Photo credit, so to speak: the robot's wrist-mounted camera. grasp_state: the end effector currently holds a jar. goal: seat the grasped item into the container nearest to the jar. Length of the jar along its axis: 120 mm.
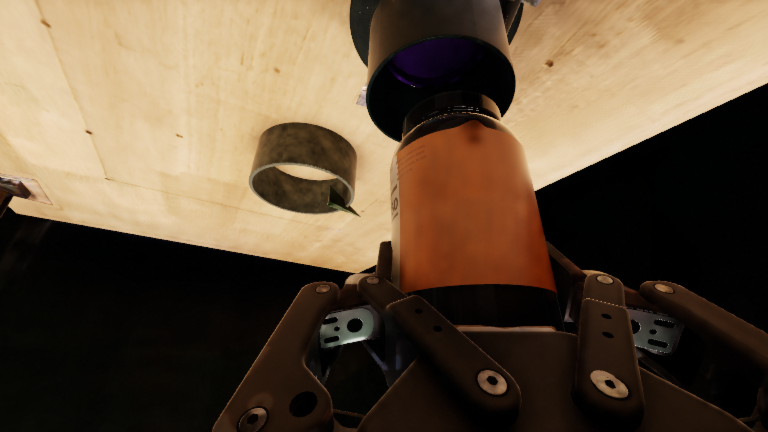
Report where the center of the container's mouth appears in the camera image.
[438, 103]

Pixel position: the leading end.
[449, 128]

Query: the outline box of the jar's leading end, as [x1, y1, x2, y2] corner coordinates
[402, 90, 500, 157]

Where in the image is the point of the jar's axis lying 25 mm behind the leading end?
[453, 163]

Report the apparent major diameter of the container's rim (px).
144

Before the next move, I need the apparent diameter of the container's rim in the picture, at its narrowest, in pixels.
106

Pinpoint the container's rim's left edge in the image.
[371, 113]

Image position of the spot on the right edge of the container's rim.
[511, 93]

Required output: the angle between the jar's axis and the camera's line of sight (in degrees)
50

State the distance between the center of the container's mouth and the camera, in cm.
18.5 cm

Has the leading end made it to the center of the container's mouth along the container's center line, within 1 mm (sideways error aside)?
no

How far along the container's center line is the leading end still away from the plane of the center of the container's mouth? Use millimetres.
4.7 mm

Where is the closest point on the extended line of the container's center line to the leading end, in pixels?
[438, 110]

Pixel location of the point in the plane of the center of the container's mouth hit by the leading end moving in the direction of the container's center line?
[449, 122]

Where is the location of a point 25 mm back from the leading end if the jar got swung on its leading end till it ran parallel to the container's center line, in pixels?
[452, 163]

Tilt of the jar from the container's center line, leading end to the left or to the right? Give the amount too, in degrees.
1° left

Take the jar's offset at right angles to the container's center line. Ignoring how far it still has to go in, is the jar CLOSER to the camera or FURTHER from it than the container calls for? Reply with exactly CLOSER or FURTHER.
FURTHER

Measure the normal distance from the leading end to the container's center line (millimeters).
16.7
